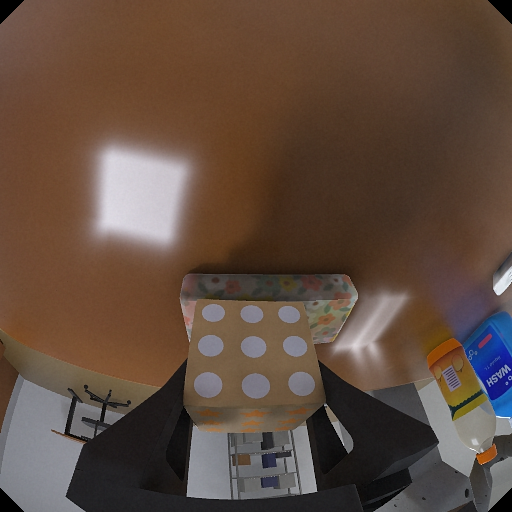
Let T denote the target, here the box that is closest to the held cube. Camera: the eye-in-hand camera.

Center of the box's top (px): (270, 326)
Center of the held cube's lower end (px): (247, 330)
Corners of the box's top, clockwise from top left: (179, 297), (360, 295), (333, 342), (190, 348)
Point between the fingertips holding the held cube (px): (249, 362)
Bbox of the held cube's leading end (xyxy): [196, 297, 303, 353]
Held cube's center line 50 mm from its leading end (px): (250, 414)
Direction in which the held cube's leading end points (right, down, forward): [-0.05, -0.61, 0.79]

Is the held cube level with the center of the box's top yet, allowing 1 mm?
No
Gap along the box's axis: 0.0062 m
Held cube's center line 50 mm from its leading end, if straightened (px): (254, 414)
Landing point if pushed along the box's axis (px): (246, 322)

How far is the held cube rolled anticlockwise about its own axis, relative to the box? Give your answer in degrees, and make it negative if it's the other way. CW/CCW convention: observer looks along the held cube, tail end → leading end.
0

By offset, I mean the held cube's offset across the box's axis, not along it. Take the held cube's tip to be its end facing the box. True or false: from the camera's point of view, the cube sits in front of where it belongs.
True

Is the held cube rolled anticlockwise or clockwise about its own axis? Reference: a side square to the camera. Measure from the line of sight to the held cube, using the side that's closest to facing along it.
Clockwise

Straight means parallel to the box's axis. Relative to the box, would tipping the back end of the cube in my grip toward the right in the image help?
Yes

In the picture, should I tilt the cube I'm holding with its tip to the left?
Yes
